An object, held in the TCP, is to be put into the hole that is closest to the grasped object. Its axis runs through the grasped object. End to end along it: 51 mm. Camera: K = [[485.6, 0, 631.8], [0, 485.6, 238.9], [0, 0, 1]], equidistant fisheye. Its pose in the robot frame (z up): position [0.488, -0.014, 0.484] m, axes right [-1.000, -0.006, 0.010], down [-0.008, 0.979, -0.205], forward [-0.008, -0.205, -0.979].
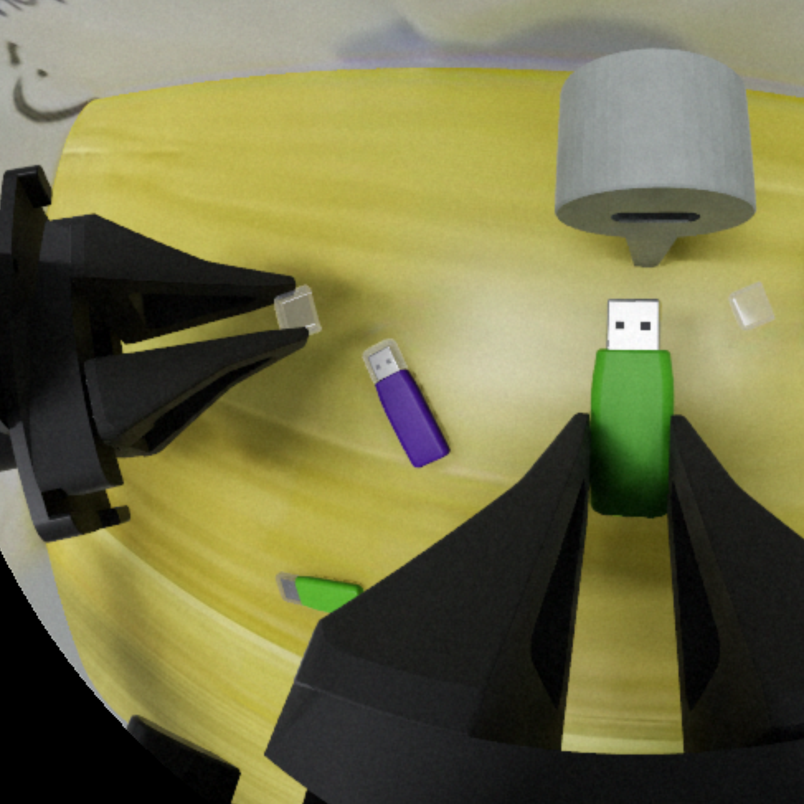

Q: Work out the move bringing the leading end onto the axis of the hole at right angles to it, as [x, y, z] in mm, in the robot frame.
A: [-5.1, 0.0, 0.2]
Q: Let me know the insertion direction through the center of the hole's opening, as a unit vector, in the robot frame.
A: [0.01, -1.00, 0.00]
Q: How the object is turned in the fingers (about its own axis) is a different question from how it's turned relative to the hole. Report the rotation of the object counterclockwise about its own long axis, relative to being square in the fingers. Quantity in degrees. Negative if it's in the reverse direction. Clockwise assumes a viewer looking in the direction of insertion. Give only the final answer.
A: 9
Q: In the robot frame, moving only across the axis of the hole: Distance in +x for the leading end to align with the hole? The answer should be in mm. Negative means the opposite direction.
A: -5.1
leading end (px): (634, 299)
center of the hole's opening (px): (655, 217)
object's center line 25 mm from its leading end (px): (632, 408)
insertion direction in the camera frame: [0.00, -0.98, 0.20]
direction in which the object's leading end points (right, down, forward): [0.02, -0.98, 0.21]
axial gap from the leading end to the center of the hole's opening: 19.3 mm
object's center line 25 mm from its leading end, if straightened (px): (635, 408)
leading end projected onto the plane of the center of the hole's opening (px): (634, 217)
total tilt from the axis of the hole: 1 deg
